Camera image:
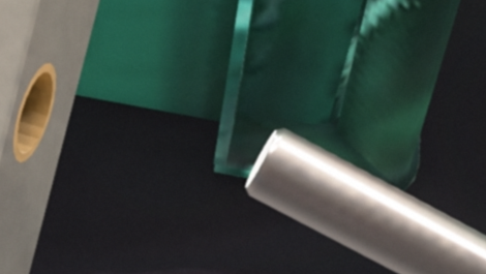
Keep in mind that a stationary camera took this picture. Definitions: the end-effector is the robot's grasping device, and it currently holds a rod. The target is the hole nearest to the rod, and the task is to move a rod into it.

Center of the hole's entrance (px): (35, 112)
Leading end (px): (260, 158)
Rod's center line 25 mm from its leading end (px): (424, 245)
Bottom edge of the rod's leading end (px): (242, 192)
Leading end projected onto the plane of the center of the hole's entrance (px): (40, 91)

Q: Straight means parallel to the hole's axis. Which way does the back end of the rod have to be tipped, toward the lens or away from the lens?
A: Toward the lens

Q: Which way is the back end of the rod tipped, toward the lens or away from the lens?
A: Away from the lens

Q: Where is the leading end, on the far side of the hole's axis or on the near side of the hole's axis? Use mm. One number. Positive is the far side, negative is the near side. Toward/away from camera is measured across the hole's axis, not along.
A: -0.5

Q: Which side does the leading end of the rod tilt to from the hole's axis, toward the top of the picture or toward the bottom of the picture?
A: Up
